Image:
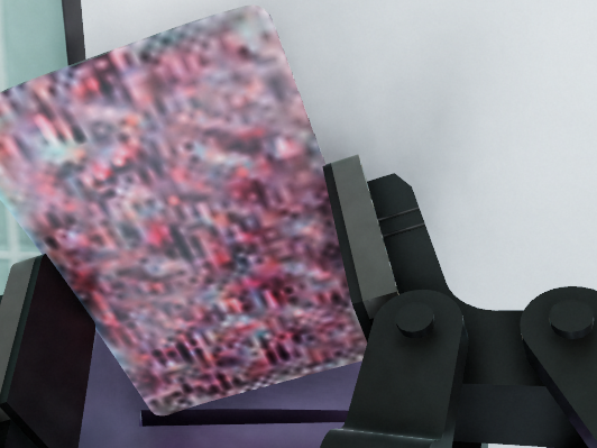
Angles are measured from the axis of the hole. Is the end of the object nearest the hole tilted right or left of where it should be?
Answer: right
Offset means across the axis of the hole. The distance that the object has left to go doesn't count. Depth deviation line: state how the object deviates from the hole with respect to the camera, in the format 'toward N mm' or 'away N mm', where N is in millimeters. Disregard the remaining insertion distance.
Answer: toward 1.6 mm
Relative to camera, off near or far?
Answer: Near
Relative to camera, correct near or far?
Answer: Far
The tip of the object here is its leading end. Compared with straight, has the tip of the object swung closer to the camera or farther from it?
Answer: farther
